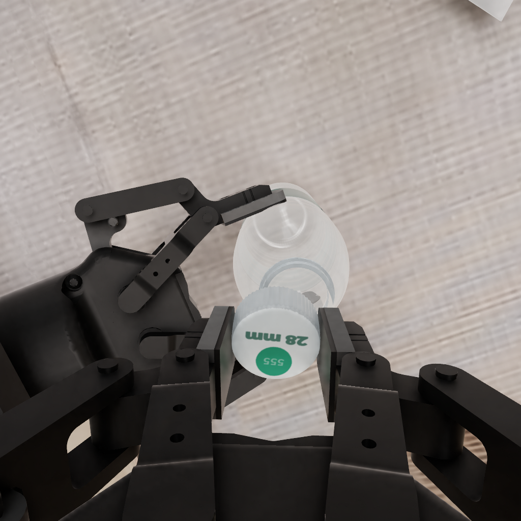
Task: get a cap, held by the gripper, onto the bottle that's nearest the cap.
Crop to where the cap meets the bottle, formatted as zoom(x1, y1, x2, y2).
zoom(200, 220, 380, 400)
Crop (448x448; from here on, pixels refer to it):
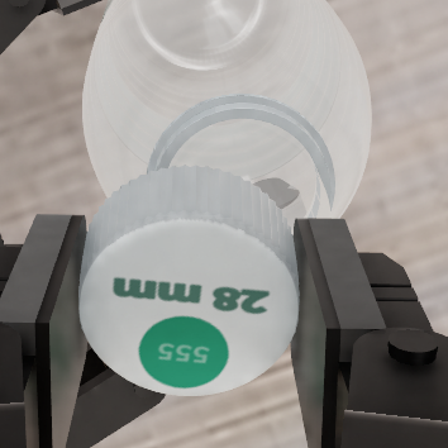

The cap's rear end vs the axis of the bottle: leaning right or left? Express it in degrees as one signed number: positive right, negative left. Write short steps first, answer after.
Leading end at (189, 256)
10 mm back along its center line: (188, 297)
If it were straight, that would be at (190, 284)
The difference has a component of 3.3 px left
At about 7.29 px/mm, that's 3.3 / 7.29 = 0.5 mm
Its rear end leans asin(0.5 / 10) = 3° that way, so its leading end points right
=> -3

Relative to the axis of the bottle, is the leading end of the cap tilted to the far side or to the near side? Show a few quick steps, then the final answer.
If it were straight, the cap would be seen about 22° from end-on
It's seen about 34° from end-on
Its rear end leans 34 - 22 = 12° to the far side, so its leading end points to the near side
=> Near side

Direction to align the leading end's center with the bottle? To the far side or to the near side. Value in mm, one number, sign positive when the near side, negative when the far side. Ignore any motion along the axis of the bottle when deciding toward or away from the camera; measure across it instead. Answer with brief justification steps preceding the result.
Leading end at (189, 256), bottle at (246, 220)
Gap along the axis ≈ 10.9 mm
Pushed straight on, it lands at (188, 230)
Its miss has a component of 3.1 px to the far side
Scale that way ≈ 6.1 px/mm
Offset = 3.1 / 6.1 = 0.5 mm
=> 0.5
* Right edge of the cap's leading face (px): (295, 247)
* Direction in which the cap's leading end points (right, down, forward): [0.04, -0.43, 0.90]
